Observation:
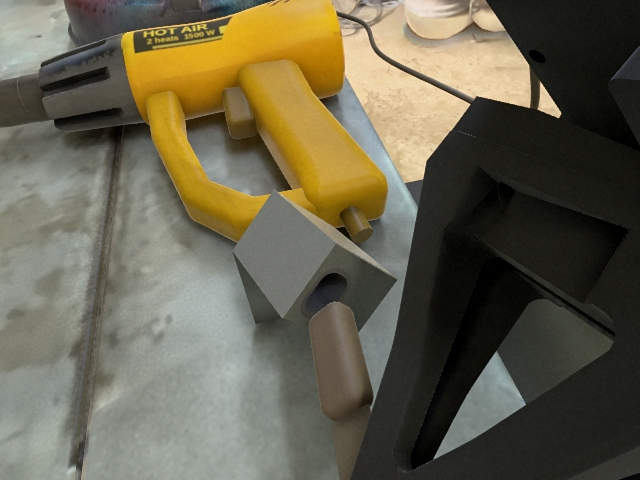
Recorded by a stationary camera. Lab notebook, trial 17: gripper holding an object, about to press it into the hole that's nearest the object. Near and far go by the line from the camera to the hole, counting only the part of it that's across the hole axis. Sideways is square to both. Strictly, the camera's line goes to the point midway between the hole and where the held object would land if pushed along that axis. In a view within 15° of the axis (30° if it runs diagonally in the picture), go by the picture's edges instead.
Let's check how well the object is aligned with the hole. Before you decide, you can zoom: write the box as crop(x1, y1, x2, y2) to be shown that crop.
crop(260, 210, 490, 440)
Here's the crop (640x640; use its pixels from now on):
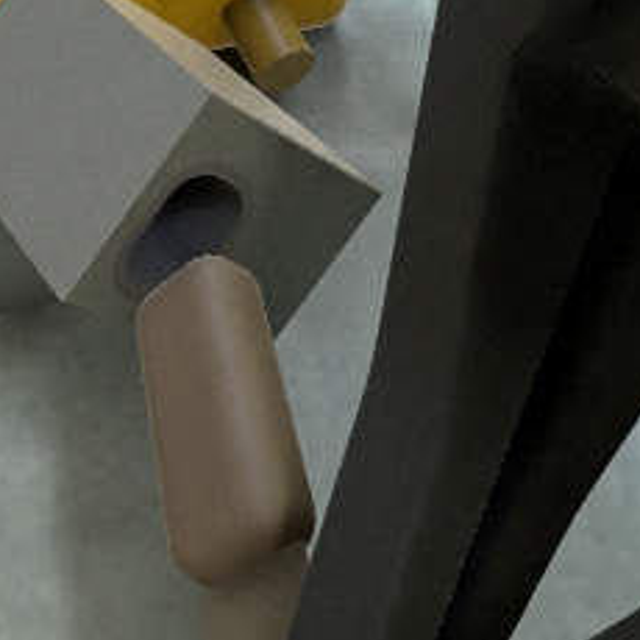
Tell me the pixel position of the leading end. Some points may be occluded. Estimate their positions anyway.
[192, 282]
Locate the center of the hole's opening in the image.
[184, 236]
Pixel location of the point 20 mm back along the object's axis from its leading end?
[224, 442]
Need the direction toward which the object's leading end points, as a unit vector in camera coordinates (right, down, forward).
[-0.14, -0.65, 0.75]
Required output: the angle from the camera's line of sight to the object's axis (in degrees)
52
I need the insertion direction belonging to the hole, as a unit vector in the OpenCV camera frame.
[-0.50, -0.45, 0.74]
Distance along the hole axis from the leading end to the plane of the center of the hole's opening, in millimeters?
7 mm
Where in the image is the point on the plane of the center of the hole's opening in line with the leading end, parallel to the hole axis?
[161, 247]
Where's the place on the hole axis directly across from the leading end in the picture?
[217, 270]
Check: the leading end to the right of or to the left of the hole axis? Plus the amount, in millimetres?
3 mm left
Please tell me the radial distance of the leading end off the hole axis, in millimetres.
3
